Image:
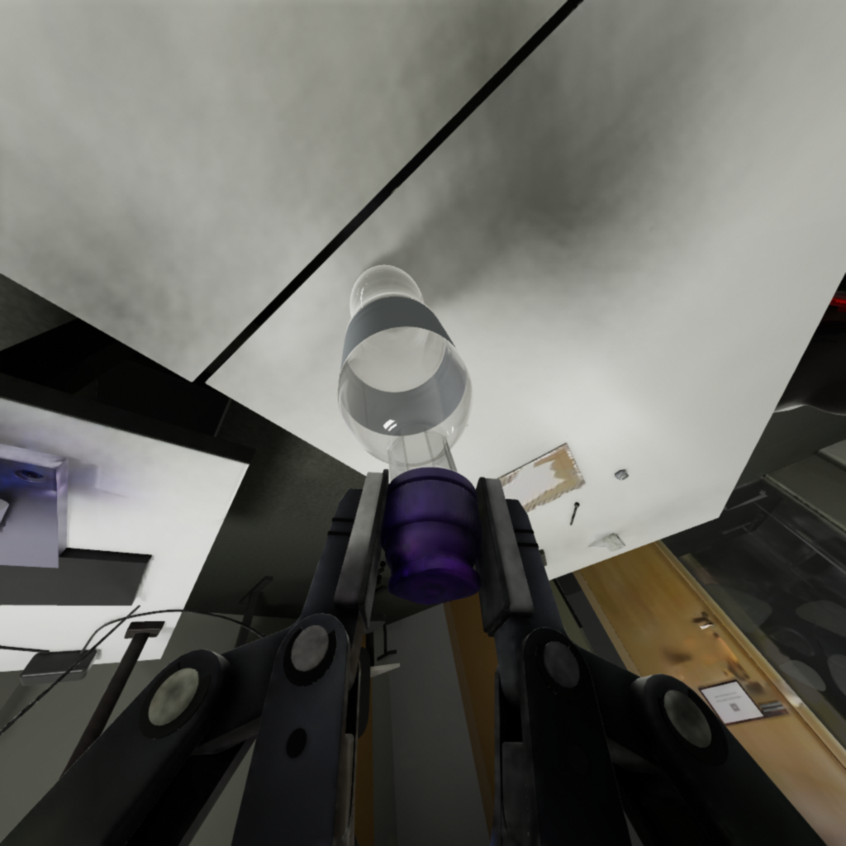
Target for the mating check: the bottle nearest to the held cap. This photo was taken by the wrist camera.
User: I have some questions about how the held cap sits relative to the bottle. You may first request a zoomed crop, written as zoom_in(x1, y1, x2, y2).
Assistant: zoom_in(300, 390, 520, 610)
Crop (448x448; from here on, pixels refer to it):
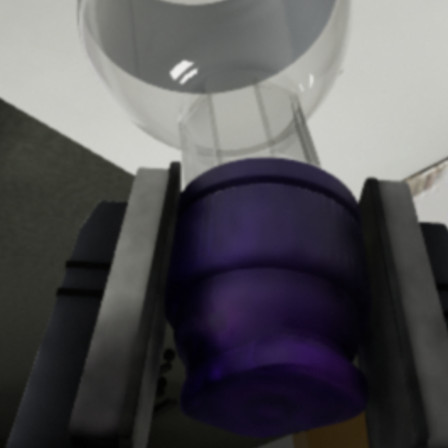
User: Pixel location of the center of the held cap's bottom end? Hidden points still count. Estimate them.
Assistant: (267, 220)
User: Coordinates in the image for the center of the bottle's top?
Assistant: (259, 199)
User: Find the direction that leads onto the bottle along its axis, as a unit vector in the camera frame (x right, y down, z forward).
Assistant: [-0.17, -0.65, 0.74]
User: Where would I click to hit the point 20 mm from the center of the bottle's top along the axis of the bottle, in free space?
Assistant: (282, 306)
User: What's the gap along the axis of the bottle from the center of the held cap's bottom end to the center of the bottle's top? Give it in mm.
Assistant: 6.7 mm
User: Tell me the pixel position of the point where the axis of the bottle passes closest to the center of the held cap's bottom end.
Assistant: (266, 231)
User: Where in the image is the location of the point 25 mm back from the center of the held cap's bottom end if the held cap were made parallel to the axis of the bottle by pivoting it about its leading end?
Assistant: (303, 380)
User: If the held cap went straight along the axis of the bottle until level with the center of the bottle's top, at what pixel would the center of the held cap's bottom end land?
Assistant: (259, 187)
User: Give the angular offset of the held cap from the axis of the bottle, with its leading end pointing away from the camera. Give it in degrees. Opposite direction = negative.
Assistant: 6
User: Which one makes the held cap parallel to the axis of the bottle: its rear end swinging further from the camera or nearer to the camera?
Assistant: further
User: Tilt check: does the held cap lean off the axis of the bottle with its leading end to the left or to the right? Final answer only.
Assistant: right
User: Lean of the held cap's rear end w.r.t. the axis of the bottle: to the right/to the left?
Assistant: left
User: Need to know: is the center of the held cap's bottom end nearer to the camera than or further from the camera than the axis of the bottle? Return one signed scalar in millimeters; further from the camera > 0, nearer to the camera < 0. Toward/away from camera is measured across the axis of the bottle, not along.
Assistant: -3.6
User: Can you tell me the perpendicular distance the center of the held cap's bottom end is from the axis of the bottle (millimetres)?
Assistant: 3.6 mm
